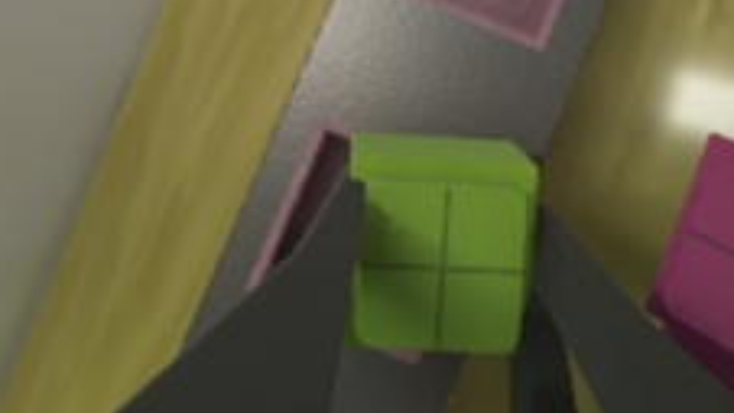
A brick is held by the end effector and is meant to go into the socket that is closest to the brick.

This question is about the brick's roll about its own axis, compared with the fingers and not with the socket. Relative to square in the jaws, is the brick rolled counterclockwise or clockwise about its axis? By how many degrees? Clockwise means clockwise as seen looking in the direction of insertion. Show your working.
Across its leading end, its midline runs from (346, 213) to (507, 222)
Square in the fingers, that would run from (348, 201) to (505, 234)
So it's rolled about 9° counterclockwise
Answer: 9° counterclockwise
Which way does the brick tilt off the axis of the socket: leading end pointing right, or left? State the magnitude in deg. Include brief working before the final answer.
Leading end at (427, 217)
20 mm back along its center line: (439, 258)
If it were straight, that would be at (433, 246)
The difference has a component of 6.6 px right
At about 6.0 px/mm, that's 6.6 / 6.0 = 1.1 mm
Its back end leans asin(1.1 / 20) = 3° that way, so its leading end points left
Answer: 3° left
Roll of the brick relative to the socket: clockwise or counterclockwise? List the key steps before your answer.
Across its leading end, its midline runs from (346, 213) to (507, 222)
Matched to the socket, that would run from (353, 187) to (501, 248)
So it's rolled about 19° counterclockwise
Answer: counterclockwise
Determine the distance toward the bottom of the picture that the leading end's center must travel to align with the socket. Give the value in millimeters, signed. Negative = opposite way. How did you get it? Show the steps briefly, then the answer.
Leading end at (427, 217), socket at (367, 238)
Gap along the axis ≈ 12.0 mm
Pushed straight in, it lands at (425, 204)
Its miss has a component of 33.9 px toward the top of the picture
Scale that way ≈ 4.83 px/mm
Offset = 33.9 / 4.83 = 7.0 mm
Answer: 7.0
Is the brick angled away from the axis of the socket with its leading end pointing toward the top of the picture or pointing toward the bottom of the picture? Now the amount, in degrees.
6° up
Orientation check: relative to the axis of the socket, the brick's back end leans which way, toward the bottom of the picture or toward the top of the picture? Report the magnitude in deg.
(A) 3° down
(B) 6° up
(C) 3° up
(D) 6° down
D
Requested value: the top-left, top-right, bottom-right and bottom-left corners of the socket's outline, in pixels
(325, 128), (474, 193), (411, 352), (258, 283)
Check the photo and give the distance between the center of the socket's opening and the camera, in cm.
15.3 cm
